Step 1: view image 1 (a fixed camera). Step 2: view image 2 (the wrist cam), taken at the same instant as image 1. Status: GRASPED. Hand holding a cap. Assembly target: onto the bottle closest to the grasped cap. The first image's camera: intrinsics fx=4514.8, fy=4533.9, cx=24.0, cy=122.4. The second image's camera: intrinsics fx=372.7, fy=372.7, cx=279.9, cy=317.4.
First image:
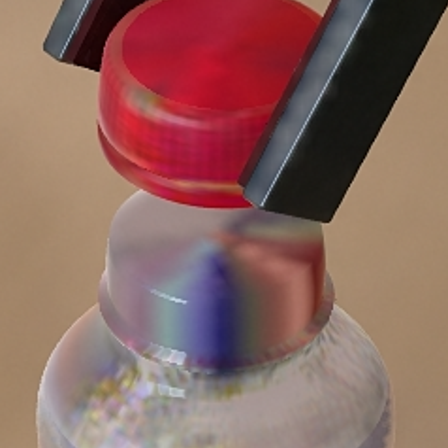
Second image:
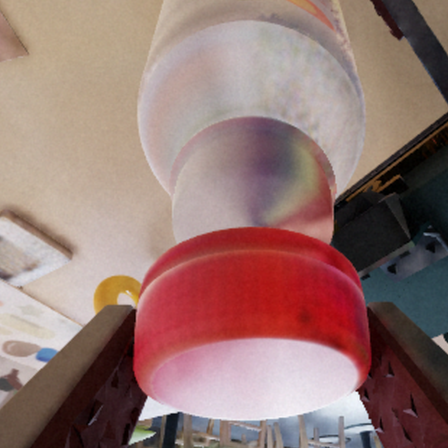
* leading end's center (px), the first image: (222, 134)
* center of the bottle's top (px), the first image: (216, 233)
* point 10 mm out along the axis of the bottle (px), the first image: (216, 184)
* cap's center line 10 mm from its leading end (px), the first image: (223, 84)
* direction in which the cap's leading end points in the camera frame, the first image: [0.01, 0.80, 0.59]
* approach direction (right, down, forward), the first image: [0.02, 0.82, 0.58]
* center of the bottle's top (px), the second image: (254, 236)
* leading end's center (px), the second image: (253, 303)
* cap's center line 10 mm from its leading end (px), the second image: (254, 350)
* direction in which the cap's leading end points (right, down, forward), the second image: [-0.06, -0.84, 0.53]
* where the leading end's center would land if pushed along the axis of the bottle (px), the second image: (253, 231)
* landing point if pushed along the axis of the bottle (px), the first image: (222, 229)
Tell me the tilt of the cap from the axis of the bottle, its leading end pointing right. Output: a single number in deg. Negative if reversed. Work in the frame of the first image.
-1
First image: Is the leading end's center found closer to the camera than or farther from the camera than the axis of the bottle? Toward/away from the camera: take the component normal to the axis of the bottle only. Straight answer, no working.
farther
